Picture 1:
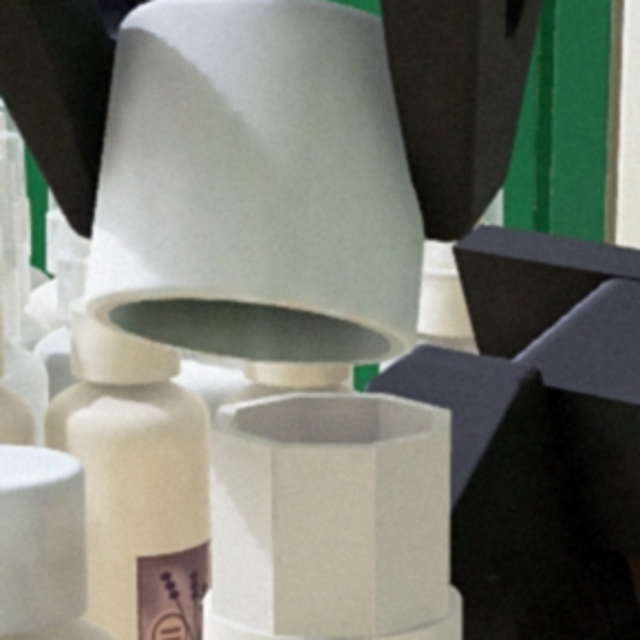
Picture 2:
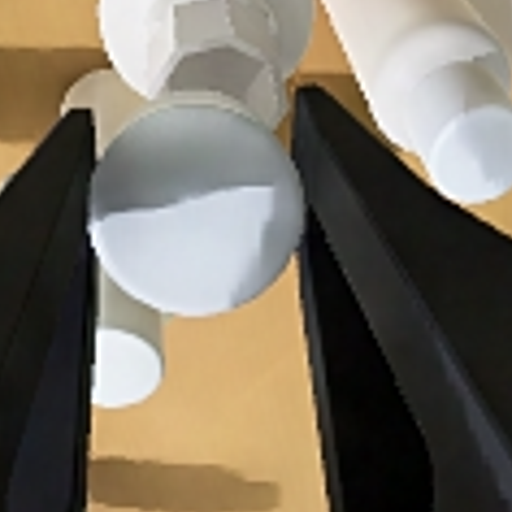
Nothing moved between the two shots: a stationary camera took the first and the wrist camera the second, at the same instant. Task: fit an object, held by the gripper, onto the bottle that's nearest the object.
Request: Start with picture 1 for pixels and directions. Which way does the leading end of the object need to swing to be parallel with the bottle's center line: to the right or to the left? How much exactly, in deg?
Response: 6° right

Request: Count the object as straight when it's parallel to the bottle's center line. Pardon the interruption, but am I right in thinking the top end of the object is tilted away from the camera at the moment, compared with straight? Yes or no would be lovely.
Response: Yes

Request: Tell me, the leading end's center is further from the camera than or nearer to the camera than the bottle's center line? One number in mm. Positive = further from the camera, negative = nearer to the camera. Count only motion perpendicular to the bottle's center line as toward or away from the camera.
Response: -6.4
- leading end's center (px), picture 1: [250, 332]
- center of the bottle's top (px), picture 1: [333, 418]
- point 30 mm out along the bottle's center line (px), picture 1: [335, 35]
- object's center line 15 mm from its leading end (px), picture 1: [270, 141]
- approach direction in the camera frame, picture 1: [-0.03, 0.96, 0.27]
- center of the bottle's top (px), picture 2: [219, 100]
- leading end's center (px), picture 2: [193, 182]
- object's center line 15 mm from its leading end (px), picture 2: [195, 201]
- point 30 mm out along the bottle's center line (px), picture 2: [238, 224]
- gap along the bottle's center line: 8.2 mm
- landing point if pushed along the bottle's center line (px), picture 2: [190, 151]
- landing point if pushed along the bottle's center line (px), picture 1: [251, 437]

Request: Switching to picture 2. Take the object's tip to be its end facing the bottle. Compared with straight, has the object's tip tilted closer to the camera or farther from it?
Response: Farther from the camera.
